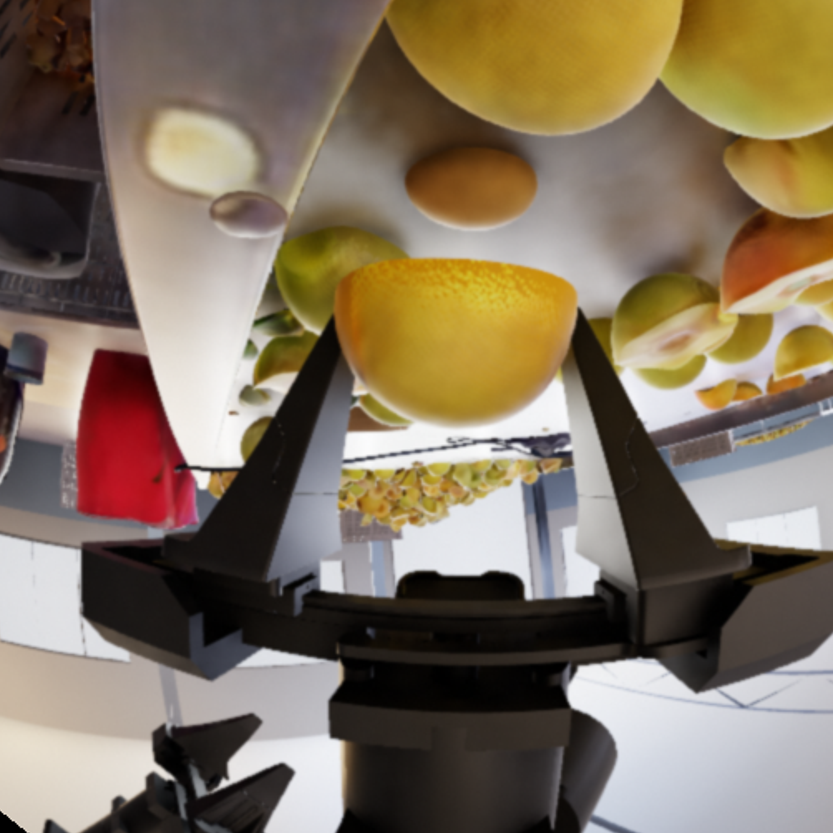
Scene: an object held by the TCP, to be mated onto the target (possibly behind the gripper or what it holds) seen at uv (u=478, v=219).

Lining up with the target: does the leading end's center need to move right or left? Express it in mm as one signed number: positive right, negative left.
+8
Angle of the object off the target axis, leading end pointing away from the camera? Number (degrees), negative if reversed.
-0.5
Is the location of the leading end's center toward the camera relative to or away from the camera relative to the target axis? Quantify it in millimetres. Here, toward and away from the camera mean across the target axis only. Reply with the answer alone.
9 mm away
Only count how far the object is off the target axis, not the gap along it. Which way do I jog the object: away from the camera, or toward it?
toward
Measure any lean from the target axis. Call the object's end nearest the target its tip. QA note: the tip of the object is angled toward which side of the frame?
Right
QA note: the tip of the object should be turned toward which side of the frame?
Left
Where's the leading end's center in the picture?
(457, 305)
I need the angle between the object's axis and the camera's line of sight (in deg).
68.0
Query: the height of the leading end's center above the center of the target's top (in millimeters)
21
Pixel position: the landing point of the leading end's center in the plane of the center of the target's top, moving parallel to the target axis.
(450, 240)
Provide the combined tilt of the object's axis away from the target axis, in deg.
7.1
